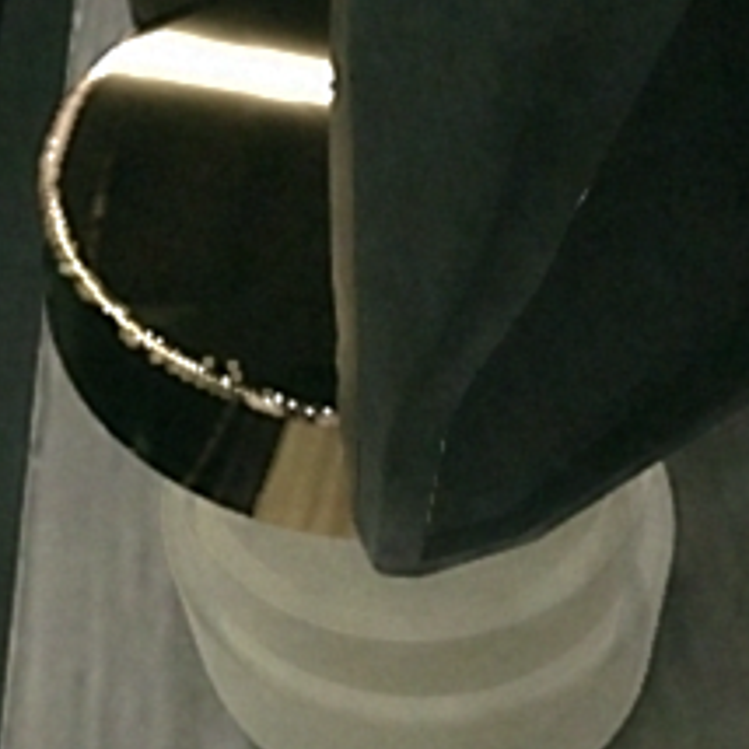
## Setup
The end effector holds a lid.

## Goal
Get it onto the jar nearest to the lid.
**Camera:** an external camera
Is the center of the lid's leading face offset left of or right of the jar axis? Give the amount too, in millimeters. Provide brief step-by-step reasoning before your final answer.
Bottom at [344, 287], jar at [397, 425]
Gap along the axis ≈ 23.5 mm
Pushed straight on, it lands at [359, 424]
Its miss has a component of 37.3 px left
Scale that way ≈ 10.03 px/mm
Offset = 37.3 / 10.03 = 3.7 mm
Answer: Left, 3.7 mm
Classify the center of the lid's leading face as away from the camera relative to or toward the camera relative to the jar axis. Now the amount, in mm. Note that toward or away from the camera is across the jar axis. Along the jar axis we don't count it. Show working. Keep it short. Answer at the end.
Bottom at [344, 287], jar at [397, 425]
Gap along the axis ≈ 23.5 mm
Pushed straight on, it lands at [359, 424]
Its miss has a component of 3.7 px away from the camera
Scale that way ≈ 8.12 px/mm
Offset = 3.7 / 8.12 = 0.5 mm
Answer: Away, 0.5 mm
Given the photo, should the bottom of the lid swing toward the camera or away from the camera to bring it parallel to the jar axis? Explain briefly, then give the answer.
If it were straight, the lid would be seen about 38° from end-on
It's seen about 43° from end-on
Its top leans 43 - 38 = 5° away from the camera, so its bottom points toward the camera
Answer: Away
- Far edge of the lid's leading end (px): [325, 94]
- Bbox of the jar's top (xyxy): [166, 249, 651, 640]
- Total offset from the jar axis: 3.8 mm
